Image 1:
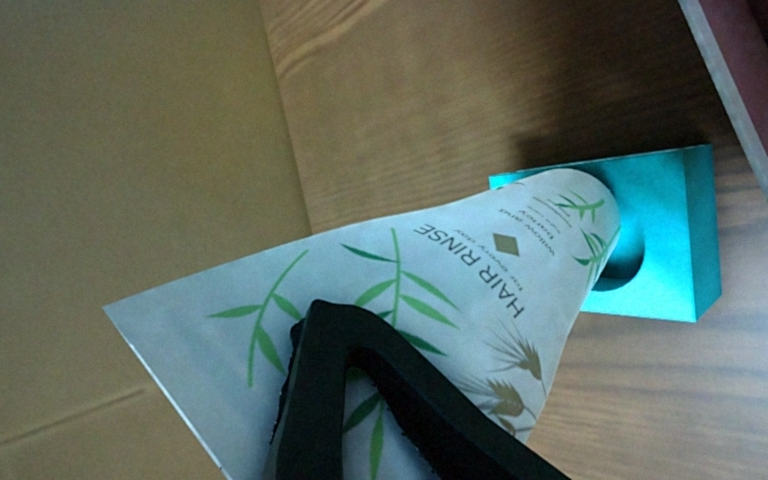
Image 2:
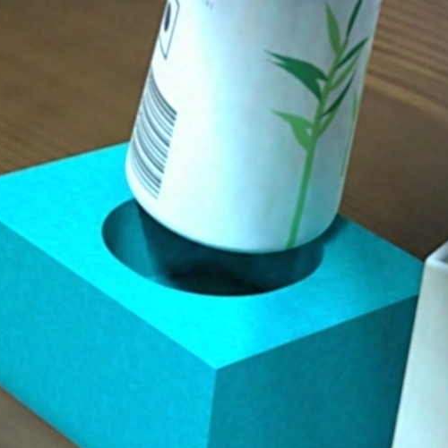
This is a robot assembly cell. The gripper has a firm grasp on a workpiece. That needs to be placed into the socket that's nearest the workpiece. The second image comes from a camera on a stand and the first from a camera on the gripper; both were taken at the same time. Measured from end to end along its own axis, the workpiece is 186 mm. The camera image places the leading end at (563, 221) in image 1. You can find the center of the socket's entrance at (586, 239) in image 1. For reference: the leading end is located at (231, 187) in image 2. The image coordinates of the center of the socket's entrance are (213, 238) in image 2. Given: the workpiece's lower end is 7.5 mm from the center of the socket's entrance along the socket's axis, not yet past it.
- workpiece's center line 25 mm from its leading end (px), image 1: (546, 233)
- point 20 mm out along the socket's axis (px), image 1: (565, 247)
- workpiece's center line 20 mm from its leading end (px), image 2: (248, 115)
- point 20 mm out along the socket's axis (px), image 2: (222, 157)
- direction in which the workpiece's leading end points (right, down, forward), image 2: [-0.19, 0.74, 0.64]
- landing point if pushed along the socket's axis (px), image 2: (228, 217)
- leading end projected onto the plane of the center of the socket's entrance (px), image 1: (571, 218)
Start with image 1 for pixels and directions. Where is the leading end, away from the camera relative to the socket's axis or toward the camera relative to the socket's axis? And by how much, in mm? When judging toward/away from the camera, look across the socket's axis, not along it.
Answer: 2.7 mm away
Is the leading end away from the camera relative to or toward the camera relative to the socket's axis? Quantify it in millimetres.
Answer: 2.7 mm away
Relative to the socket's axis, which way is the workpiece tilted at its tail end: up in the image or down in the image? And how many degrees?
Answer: 6 deg down
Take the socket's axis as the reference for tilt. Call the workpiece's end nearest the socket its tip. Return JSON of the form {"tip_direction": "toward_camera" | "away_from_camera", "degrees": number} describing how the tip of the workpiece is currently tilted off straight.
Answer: {"tip_direction": "away_from_camera", "degrees": 9}
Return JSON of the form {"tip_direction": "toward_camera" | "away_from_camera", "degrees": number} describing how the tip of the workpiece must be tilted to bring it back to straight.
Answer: {"tip_direction": "toward_camera", "degrees": 9}
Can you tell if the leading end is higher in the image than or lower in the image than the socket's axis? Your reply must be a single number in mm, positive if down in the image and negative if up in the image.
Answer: -11.4
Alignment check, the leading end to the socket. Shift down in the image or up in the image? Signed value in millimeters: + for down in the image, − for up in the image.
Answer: 11.4
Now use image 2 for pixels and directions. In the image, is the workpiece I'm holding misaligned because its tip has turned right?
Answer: No
